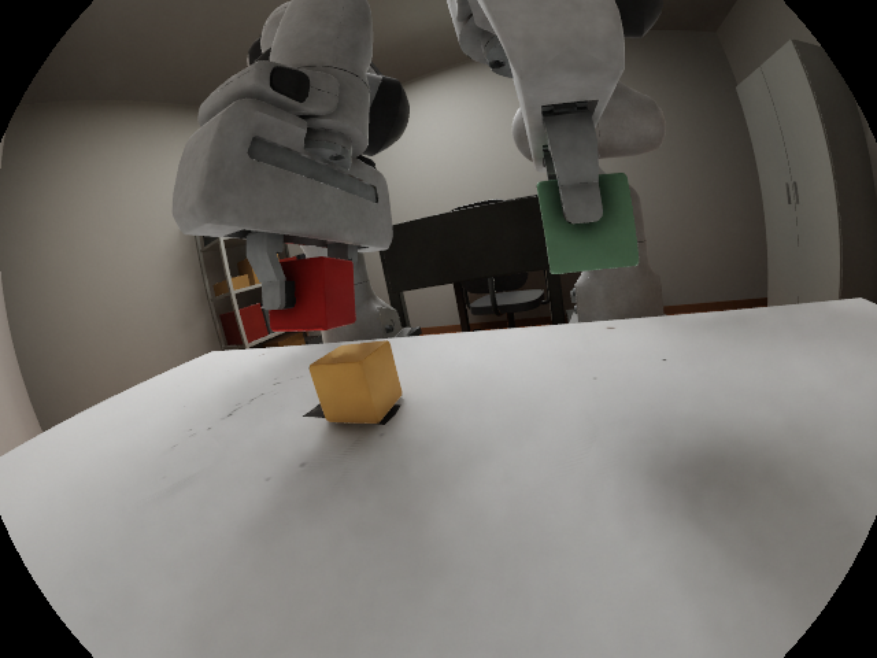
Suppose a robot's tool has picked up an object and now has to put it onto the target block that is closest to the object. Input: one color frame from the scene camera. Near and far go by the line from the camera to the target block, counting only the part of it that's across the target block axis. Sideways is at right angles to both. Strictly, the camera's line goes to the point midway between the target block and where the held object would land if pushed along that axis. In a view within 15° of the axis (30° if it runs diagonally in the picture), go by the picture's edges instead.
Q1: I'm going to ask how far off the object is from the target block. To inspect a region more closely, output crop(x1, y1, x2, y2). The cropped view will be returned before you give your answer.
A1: crop(190, 220, 430, 460)
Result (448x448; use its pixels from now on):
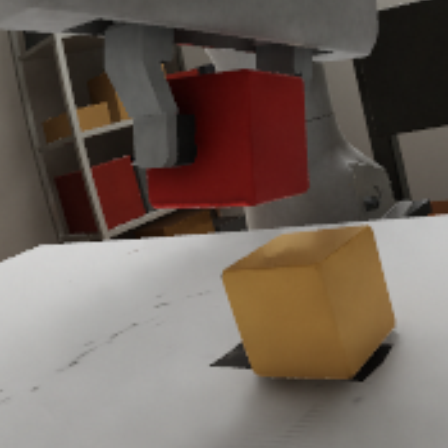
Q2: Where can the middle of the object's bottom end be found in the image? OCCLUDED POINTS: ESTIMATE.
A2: x=231, y=200
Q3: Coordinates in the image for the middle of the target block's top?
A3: x=296, y=246
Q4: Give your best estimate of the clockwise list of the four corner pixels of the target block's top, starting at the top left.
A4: x=217, y=271, x=280, y=233, x=373, y=222, x=317, y=264
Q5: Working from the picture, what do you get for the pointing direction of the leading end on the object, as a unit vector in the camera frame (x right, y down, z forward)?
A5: [0.04, 0.99, 0.12]
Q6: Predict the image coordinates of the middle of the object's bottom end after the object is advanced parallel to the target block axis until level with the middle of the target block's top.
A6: x=248, y=260
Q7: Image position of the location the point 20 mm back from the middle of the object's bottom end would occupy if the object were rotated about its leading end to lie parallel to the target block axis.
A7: x=218, y=150
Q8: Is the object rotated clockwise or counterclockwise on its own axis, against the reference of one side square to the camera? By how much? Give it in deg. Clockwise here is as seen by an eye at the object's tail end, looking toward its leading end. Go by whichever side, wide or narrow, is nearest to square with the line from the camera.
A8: 32 degrees clockwise
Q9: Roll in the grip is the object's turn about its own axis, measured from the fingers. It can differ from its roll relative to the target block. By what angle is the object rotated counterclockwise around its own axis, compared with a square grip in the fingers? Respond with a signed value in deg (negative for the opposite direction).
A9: 10
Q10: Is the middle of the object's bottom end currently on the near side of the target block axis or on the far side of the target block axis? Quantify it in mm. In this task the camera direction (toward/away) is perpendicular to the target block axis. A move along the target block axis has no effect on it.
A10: Unclear from this view: somewhere between 5 mm to the near side and 13 mm to the far side. I'd look again from closer, or from another side.
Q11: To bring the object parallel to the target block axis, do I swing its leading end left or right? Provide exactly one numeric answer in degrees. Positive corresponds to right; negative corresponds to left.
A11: 11
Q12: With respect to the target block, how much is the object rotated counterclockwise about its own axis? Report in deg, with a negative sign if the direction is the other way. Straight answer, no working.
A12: 7
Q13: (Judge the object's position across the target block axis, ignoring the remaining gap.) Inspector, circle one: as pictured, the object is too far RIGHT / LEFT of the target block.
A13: Left
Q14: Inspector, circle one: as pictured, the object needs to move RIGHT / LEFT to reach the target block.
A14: Right
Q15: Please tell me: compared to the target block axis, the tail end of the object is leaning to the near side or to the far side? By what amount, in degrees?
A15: 3 degrees to the far side
